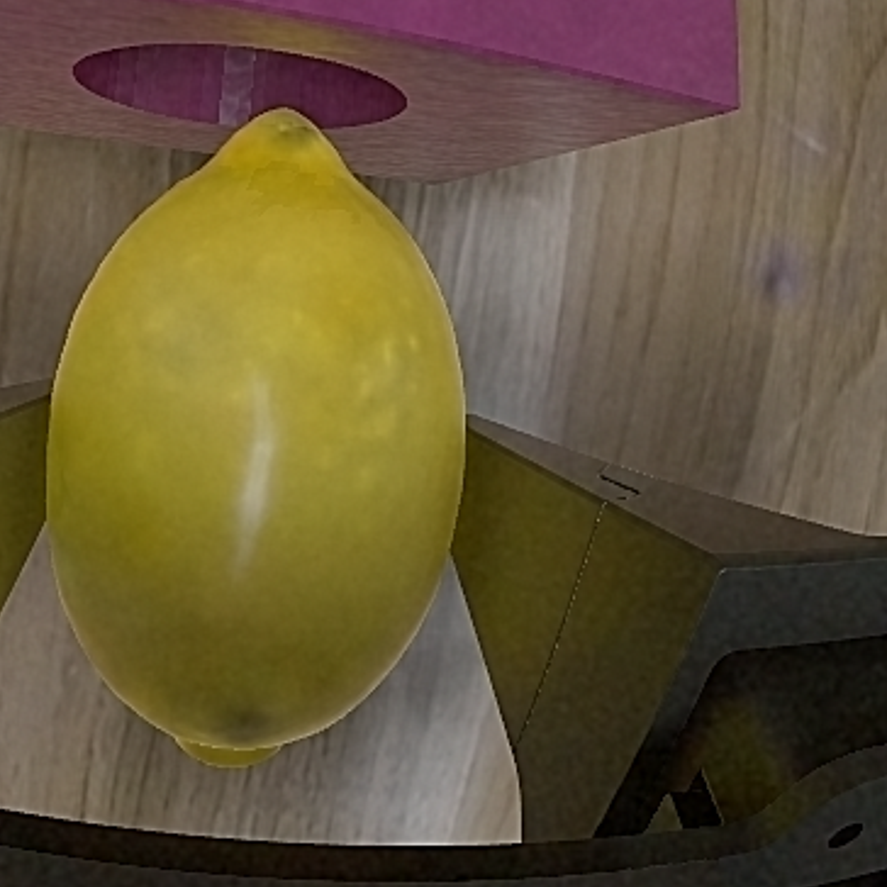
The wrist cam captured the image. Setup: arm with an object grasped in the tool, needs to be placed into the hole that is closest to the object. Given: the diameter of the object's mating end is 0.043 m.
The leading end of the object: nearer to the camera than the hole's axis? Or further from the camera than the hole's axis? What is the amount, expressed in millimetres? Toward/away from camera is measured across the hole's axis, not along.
further, 2.5 mm

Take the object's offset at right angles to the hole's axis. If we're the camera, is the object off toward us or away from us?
away from us
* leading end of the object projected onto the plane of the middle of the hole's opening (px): (284, 101)
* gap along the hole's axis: 0.9 mm
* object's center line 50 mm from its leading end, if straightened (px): (249, 481)
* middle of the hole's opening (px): (239, 93)

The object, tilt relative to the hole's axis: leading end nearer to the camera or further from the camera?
nearer
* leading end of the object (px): (284, 108)
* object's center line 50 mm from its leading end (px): (254, 468)
